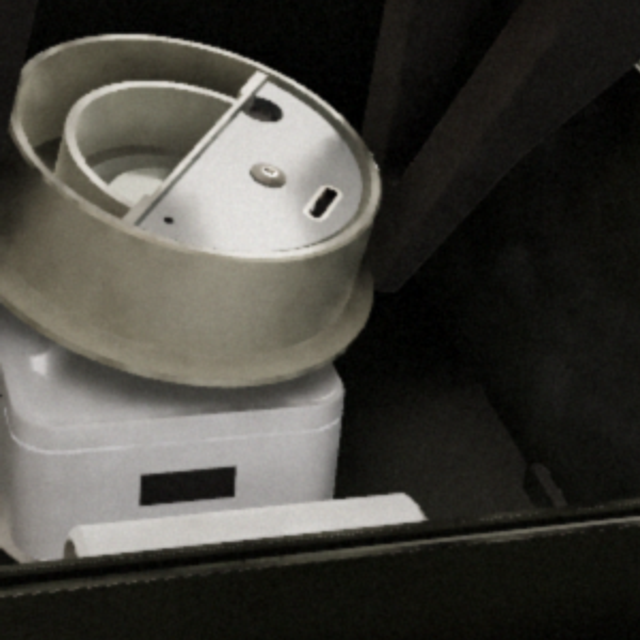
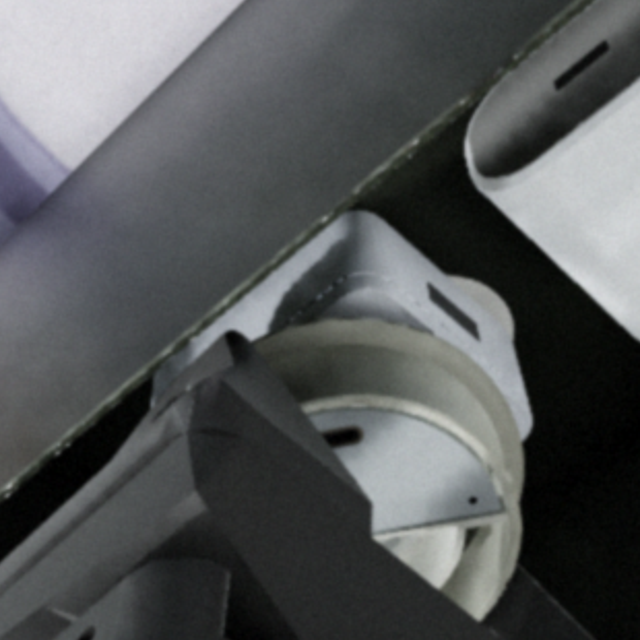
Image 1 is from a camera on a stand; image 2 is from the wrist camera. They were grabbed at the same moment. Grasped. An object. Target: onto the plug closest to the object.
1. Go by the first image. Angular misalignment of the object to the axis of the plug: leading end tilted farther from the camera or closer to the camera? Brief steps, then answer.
Leading end at (168, 252)
10 mm back along its center line: (185, 194)
If it were straight, that would be at (171, 187)
The difference has a component of 4.2 px closer to the camera
At about 3.45 px/mm, that's 4.2 / 3.45 = 1.2 mm
Its rear end leans asin(1.2 / 10) = 7° that way, so its leading end points farther from the camera
Final answer: farther
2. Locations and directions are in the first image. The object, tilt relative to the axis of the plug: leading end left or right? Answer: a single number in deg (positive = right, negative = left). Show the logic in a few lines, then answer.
Leading end at (168, 252)
10 mm back along its center line: (185, 194)
If it were straight, that would be at (171, 187)
The difference has a component of 13.6 px right
At about 7.57 px/mm, that's 13.6 / 7.57 = 1.8 mm
Its rear end leans asin(1.8 / 10) = 10° that way, so its leading end points left
Final answer: -10
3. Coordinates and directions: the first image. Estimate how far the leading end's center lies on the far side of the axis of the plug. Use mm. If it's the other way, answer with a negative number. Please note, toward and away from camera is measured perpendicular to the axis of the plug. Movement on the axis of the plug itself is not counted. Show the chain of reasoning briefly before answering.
The first image: leading end at (168, 252), plug at (149, 307)
The second image: leading end at (343, 476), plug at (338, 446)
Let g be the gap along the axis, d the offset away from the first image's camera, and s the offset to the right in the first image
s ≈ 2.3 mm
In the first image it looks 7.7 mm out along the axis: 0.86 g + 0.52 d = 7.7
In the second image it looks 0.4 mm across the axis (right is positive): -0.89 d - 0.46 s = 0.4
Solving: g = 9.9 mm, d = -1.6 mm
Final answer: -1.6
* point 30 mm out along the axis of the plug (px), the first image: (157, 113)
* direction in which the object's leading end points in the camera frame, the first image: [-0.34, 0.71, 0.61]
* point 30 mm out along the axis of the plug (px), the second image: (349, 584)
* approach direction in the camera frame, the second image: [-0.03, -0.66, 0.75]
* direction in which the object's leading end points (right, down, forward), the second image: [-0.03, -0.48, 0.88]
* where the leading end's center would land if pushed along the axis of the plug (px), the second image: (339, 434)
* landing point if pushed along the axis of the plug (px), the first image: (166, 314)
